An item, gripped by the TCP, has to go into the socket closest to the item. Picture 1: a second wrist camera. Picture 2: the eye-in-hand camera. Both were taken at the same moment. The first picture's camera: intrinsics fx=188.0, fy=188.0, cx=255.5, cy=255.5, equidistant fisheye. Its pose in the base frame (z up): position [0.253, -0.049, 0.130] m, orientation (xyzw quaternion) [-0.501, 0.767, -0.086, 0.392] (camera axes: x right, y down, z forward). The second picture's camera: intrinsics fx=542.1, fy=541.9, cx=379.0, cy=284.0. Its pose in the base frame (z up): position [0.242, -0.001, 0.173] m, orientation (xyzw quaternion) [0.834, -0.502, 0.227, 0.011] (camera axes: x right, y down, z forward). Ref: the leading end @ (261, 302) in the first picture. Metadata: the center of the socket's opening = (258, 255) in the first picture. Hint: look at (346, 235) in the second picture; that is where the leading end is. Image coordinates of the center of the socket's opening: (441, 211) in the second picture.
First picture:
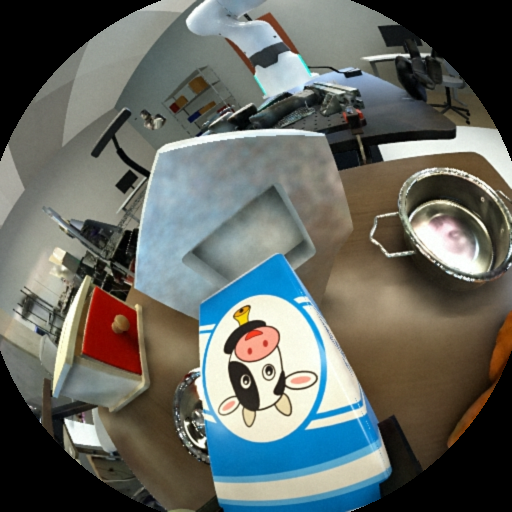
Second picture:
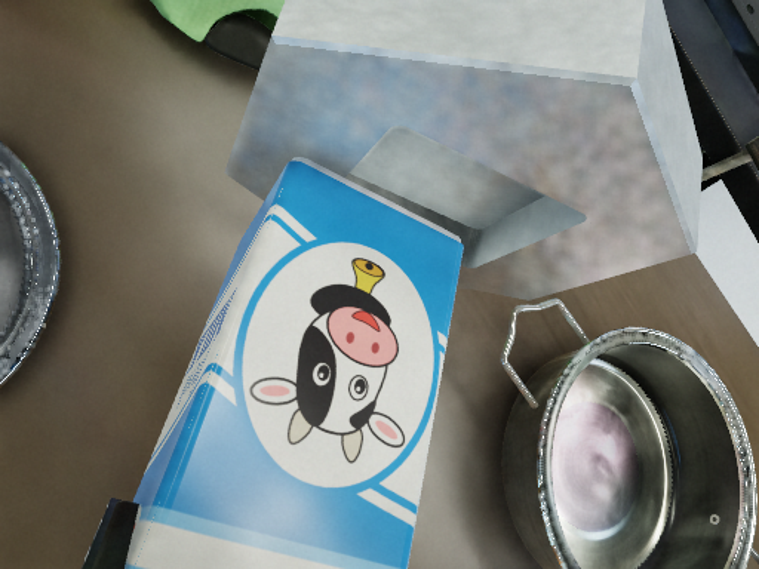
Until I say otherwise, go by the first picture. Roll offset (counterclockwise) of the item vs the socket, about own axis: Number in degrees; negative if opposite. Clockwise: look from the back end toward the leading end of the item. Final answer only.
-1

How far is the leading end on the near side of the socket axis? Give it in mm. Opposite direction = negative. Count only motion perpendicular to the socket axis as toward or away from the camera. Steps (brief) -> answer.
The first picture: leading end at (261, 302), socket at (258, 255)
The second picture: leading end at (346, 235), socket at (441, 211)
Let g be the gap along the axis, d the offset away from the first picture's camera, and s the offset to the right in the first picture
s ≈ -7.2 mm
In the first picture it looks 18.3 mm out along the axis: 0.7 g + 0.72 d + 0.05 s = 18.3
In the second picture it looks -19.3 mm across the axis (right is positive): -0.62 d + 0.78 s = -19.3
Solving: g = 4.0 mm, d = 22.1 mm
Final answer: -22.1

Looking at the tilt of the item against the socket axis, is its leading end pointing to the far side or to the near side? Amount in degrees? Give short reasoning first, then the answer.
If it were straight, the item would be seen about 57° from end-on
It's seen about 49° from end-on
Its back end leans 57 - 49 = 8° to the near side, so its leading end points to the far side
Final answer: 8° to the far side

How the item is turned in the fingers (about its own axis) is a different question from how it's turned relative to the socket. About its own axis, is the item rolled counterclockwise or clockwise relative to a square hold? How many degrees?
1° clockwise

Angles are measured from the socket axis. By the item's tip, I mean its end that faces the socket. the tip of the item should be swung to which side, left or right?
left

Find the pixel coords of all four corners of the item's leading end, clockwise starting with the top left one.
(197, 301), (277, 248), (313, 300), (249, 336)

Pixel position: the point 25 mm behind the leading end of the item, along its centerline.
(276, 351)

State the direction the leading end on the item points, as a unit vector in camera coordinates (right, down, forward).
[-0.20, -0.54, 0.82]

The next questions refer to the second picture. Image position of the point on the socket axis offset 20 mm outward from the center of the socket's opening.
(419, 303)

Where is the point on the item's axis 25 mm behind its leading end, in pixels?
(316, 335)

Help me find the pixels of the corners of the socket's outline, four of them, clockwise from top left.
(394, 120), (592, 218), (471, 270), (319, 206)

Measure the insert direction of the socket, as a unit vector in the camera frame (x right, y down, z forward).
[0.24, -0.92, 0.32]

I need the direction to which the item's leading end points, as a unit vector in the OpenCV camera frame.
[0.22, -0.85, 0.48]

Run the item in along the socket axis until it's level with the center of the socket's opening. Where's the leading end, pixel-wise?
(351, 218)

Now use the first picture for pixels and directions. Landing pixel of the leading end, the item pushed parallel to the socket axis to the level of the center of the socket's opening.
(257, 295)
